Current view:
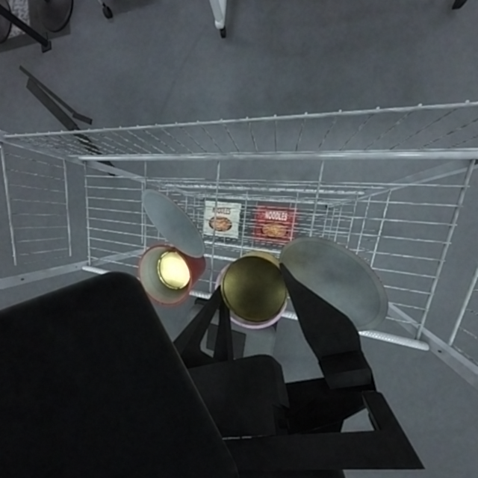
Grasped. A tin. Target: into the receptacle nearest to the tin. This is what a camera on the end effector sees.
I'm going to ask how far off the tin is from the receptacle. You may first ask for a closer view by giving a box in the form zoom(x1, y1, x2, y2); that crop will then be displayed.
zoom(160, 180, 350, 370)
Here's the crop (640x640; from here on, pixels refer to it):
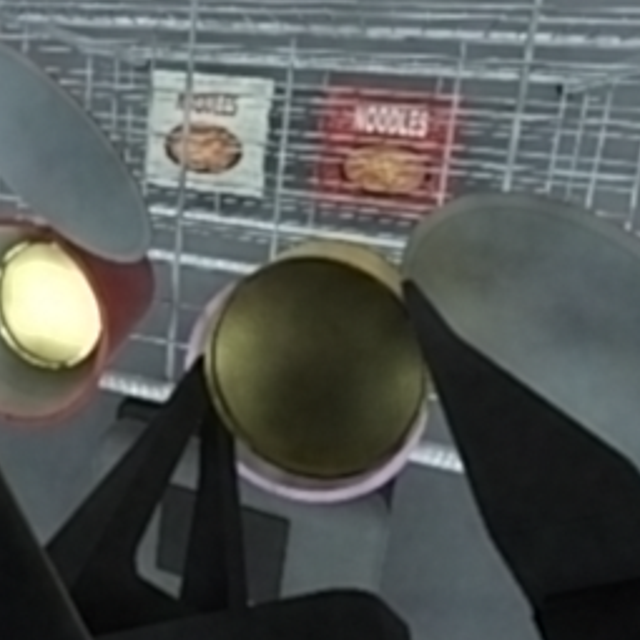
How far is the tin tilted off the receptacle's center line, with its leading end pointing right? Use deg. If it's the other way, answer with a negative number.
2
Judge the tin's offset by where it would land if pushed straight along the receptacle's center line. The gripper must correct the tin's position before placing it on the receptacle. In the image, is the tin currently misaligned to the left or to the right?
To the right
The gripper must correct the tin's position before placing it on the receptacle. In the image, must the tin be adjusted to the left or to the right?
To the left
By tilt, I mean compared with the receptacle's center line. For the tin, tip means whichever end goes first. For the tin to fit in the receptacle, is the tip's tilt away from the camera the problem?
Yes
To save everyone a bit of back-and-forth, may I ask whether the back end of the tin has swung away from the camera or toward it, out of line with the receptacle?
Toward
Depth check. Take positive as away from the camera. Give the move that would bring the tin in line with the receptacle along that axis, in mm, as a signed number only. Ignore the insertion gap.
+30.9
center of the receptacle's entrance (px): (300, 384)
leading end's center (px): (330, 326)
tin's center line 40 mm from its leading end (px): (312, 368)
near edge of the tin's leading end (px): (360, 243)
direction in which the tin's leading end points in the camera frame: [0.25, -0.05, 0.97]
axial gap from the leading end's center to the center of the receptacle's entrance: 10.5 mm
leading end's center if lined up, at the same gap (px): (295, 398)
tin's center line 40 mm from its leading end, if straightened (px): (312, 379)
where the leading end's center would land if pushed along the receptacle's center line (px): (333, 315)
